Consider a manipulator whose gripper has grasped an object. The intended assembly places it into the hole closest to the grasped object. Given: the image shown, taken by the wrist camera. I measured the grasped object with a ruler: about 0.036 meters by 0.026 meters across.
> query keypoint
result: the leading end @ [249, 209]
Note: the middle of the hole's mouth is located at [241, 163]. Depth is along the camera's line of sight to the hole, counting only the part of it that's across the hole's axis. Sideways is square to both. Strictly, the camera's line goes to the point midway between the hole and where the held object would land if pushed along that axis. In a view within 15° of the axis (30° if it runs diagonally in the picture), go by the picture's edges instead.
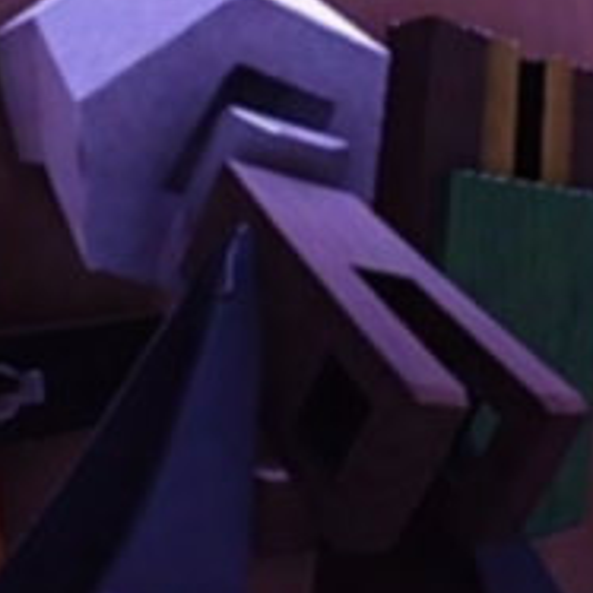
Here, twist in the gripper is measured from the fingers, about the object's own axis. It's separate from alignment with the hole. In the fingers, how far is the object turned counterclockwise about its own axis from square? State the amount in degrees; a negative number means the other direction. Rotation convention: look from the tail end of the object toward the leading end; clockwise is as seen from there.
+5

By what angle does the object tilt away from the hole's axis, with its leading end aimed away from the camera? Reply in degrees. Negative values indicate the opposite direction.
+13

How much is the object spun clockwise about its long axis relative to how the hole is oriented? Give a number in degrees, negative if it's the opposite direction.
-5
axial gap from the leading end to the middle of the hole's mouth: 12.3 mm
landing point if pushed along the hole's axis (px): [224, 175]
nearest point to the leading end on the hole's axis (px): [268, 196]
